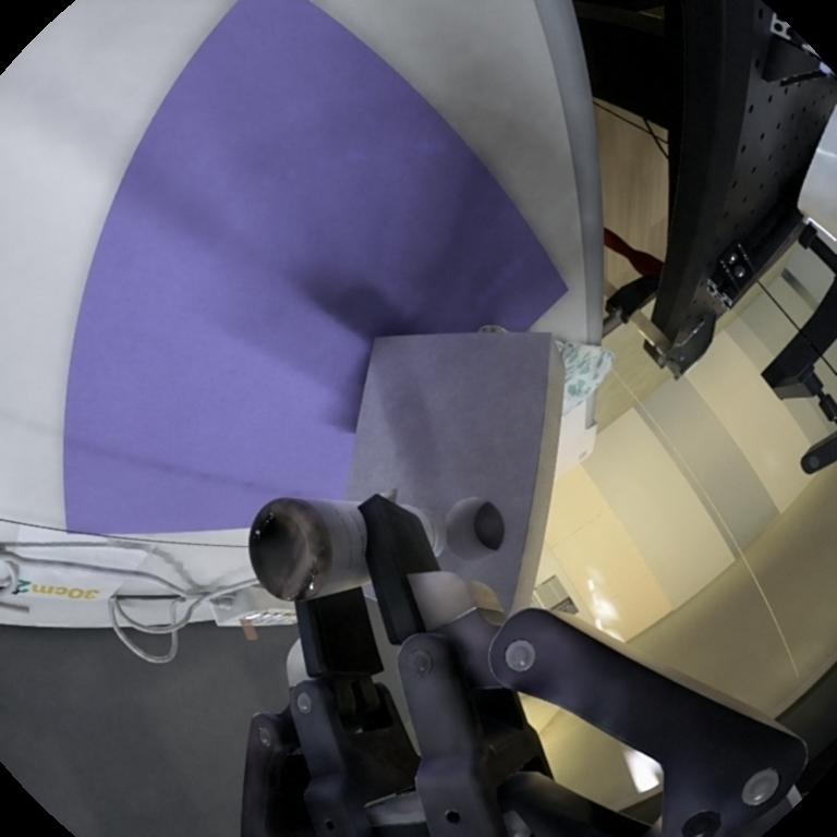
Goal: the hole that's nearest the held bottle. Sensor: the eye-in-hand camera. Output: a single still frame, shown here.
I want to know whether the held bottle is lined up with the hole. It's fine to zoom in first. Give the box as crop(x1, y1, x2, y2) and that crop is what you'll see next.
crop(220, 390, 570, 740)
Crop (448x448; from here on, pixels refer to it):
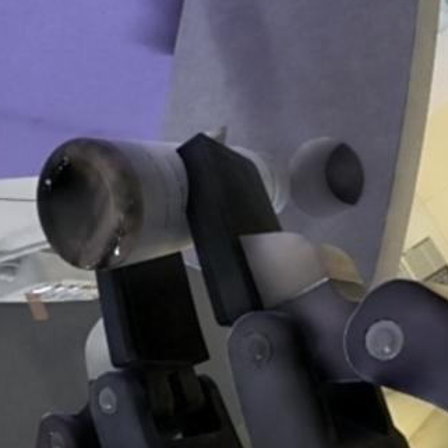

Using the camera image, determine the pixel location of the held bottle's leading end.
[259, 185]

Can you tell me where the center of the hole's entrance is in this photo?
[324, 178]

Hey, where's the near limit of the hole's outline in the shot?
[363, 171]

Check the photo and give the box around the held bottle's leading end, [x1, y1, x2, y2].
[229, 151, 291, 218]

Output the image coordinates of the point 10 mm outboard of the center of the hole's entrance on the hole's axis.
[312, 180]

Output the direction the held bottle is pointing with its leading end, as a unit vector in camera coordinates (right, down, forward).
[0.41, 0.23, 0.88]

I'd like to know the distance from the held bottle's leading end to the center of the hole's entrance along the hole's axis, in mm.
15 mm

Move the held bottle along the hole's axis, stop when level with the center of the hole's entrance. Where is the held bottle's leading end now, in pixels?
[281, 182]

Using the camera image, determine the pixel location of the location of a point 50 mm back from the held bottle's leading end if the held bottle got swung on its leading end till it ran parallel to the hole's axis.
[151, 198]

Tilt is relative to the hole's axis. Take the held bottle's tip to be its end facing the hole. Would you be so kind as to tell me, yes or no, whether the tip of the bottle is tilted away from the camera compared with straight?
Yes

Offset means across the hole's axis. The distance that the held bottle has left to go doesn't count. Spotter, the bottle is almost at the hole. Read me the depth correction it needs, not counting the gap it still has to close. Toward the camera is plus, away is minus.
+15 mm

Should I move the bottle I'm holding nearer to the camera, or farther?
I should move it nearer.
